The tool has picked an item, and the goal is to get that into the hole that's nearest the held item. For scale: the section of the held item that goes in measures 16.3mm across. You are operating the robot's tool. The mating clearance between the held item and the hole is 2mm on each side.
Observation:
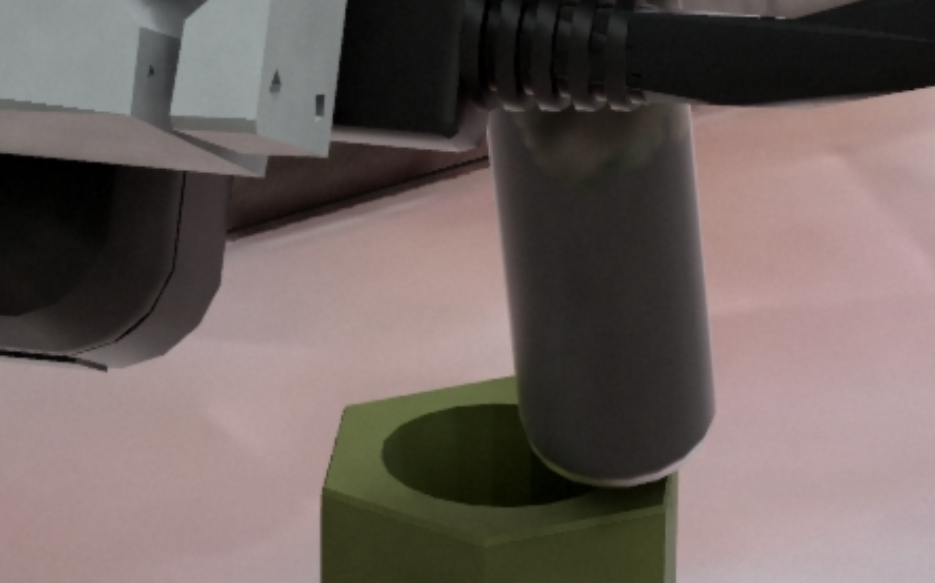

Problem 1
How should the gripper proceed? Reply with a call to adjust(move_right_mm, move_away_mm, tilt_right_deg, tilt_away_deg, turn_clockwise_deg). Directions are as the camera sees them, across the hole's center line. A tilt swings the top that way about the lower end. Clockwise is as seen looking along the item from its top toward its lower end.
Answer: adjust(-9.7, 3.2, 5, 20, 0)
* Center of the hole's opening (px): (502, 454)
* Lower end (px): (619, 420)
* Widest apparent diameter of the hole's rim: 243 px
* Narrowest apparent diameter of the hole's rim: 103 px
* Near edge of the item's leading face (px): (622, 490)
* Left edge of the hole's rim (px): (379, 452)
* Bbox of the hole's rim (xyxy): [380, 403, 623, 507]
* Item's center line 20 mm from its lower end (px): (602, 245)
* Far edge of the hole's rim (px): (504, 403)
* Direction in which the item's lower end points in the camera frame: [0.07, 0.74, 0.67]
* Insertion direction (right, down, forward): [-0.02, 0.93, 0.38]
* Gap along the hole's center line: 4.8 mm
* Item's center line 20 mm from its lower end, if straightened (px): (624, 199)
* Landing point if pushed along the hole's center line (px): (618, 473)
